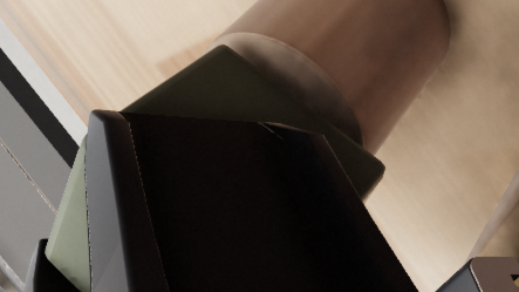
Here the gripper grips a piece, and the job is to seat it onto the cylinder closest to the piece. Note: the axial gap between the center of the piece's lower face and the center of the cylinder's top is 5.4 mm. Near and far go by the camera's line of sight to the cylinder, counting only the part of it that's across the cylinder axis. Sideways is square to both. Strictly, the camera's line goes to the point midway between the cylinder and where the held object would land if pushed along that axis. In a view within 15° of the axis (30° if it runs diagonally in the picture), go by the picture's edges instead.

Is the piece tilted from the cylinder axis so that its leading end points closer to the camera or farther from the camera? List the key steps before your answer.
Leading end at [266, 165]
10 mm back along its center line: [229, 202]
If it were straight, that would be at [225, 212]
The difference has a component of 8.0 px closer to the camera
At about 3.72 px/mm, that's 8.0 / 3.72 = 2.2 mm
Its tail end leans asin(2.2 / 10) = 13° that way, so its leading end points farther from the camera
Answer: Farther
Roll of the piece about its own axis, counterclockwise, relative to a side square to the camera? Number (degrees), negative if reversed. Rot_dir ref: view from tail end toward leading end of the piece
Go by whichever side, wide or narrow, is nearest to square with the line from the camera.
11
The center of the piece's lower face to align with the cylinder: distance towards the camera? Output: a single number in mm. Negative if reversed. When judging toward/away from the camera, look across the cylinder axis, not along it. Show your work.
Leading end at [266, 165], cylinder at [276, 118]
Gap along the axis ≈ 5.4 mm
Pushed straight on, it lands at [287, 141]
Its miss has a component of 10.0 px farther from the camera
Scale that way ≈ 4.07 px/mm
Offset = 10.0 / 4.07 = 2.5 mm
Answer: 2.5
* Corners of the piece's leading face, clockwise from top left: [220, 38], [393, 168], [309, 281], [163, 163]
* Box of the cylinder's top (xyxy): [197, 33, 364, 196]
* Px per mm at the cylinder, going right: 7.0
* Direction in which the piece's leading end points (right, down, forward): [0.54, -0.40, 0.74]
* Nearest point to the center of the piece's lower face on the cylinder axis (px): [254, 141]
